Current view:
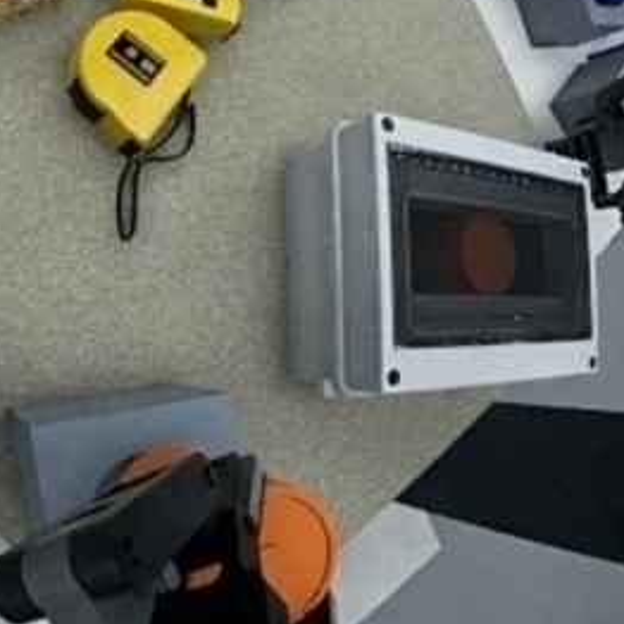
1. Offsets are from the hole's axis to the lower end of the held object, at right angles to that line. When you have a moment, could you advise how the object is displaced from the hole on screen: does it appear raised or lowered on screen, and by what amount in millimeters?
Raised, 9.9 mm
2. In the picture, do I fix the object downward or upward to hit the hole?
Fix it downward in the picture.
